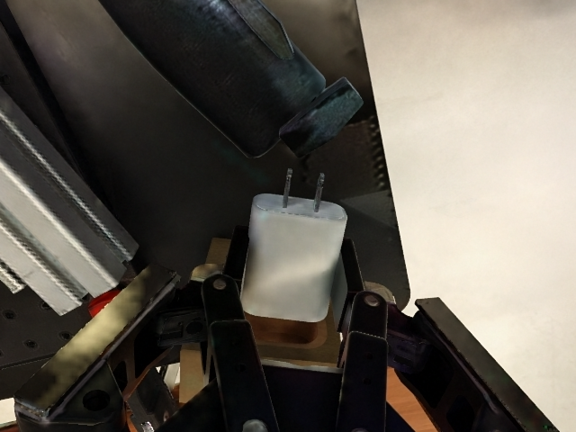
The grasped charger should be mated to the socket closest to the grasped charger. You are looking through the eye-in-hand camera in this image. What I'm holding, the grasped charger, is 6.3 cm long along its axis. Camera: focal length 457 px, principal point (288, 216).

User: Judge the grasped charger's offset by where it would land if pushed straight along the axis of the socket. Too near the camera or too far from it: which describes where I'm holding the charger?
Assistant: Too near the camera.
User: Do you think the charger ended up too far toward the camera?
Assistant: Yes
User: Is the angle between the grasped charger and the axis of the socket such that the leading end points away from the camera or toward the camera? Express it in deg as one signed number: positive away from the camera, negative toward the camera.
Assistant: -7
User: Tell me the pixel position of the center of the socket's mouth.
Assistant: (275, 323)
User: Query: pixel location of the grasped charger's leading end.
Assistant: (283, 304)
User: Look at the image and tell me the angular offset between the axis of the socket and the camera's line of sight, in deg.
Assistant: 49
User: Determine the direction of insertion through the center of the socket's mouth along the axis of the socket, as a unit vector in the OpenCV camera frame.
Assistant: [-0.13, 0.88, 0.46]
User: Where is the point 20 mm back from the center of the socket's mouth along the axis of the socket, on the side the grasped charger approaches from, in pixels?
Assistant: (280, 288)
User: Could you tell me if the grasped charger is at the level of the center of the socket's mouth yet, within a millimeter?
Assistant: No
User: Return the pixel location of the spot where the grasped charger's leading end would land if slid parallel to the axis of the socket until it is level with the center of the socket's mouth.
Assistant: (279, 329)
